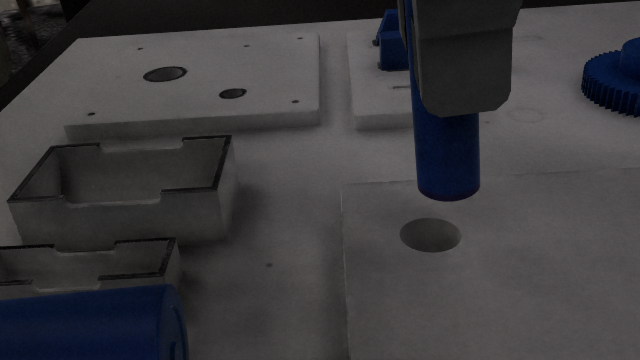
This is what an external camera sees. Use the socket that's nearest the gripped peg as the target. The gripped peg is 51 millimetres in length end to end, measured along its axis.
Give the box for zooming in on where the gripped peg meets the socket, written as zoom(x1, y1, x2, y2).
zoom(310, 50, 560, 300)
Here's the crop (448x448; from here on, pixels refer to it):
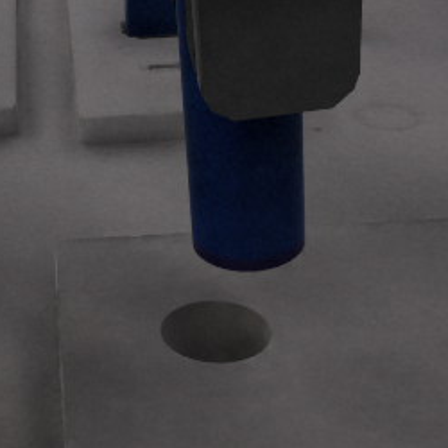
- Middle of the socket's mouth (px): (215, 330)
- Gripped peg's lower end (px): (248, 243)
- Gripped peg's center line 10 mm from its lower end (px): (245, 183)
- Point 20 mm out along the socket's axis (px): (218, 218)
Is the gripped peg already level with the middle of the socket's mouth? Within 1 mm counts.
No
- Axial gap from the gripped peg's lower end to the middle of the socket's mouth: 18.8 mm
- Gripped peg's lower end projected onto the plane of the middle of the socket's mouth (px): (244, 350)
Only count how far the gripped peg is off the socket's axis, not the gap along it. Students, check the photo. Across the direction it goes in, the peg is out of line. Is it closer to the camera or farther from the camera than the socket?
Closer
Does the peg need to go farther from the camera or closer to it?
Farther from the camera, by 5.0 mm.
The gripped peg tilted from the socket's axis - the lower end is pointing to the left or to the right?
Right
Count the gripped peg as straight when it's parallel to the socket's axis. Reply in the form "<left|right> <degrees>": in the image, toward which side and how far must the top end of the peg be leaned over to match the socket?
right 4
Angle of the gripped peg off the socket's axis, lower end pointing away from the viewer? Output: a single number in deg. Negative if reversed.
+1
